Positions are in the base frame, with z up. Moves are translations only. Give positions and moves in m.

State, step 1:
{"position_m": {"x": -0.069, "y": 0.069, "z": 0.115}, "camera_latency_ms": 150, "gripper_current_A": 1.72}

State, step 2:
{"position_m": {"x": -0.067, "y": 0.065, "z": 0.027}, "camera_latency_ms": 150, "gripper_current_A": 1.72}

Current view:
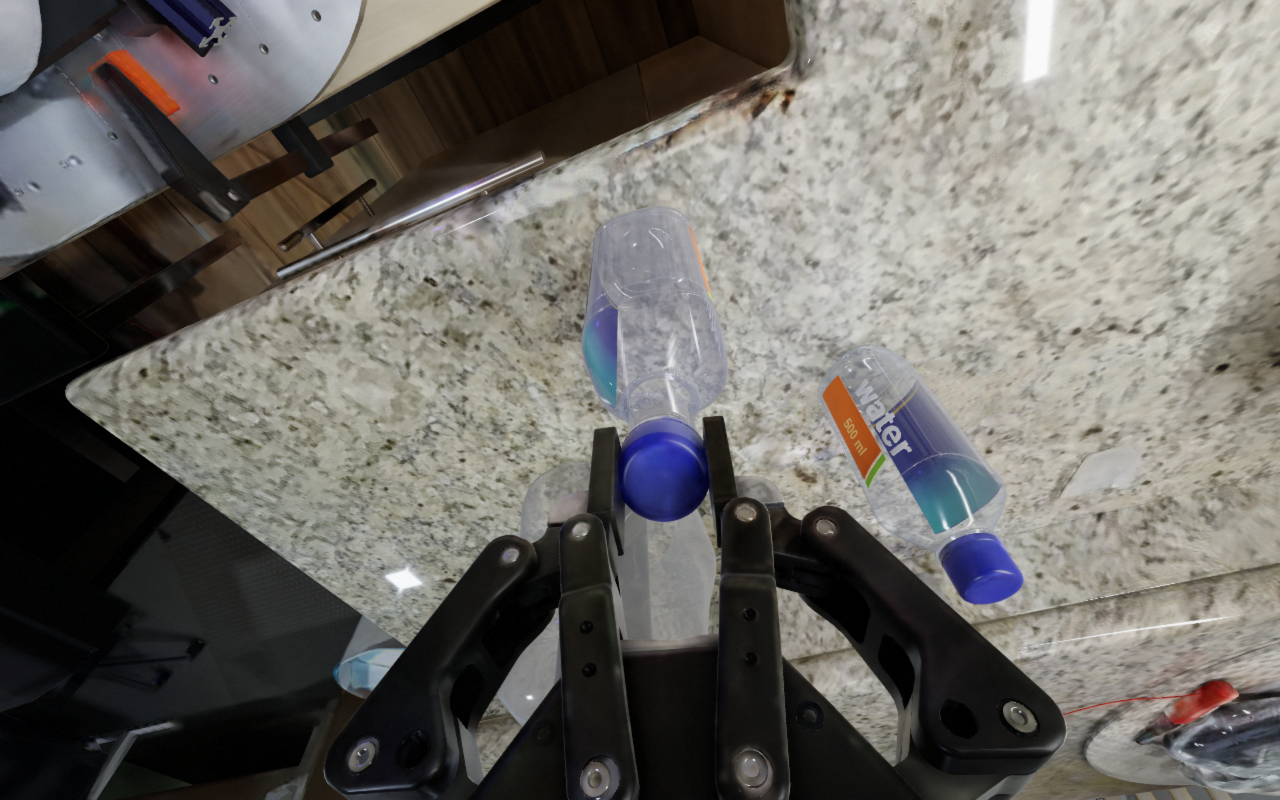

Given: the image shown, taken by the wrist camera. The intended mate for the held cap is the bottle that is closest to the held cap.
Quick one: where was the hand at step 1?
{"x": -0.069, "y": 0.069, "z": 0.115}

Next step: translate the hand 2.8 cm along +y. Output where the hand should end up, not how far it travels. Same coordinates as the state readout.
{"x": -0.067, "y": 0.093, "z": 0.027}

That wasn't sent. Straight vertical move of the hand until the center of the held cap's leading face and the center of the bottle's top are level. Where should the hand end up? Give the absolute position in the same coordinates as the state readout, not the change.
{"x": -0.067, "y": 0.065, "z": 0.016}
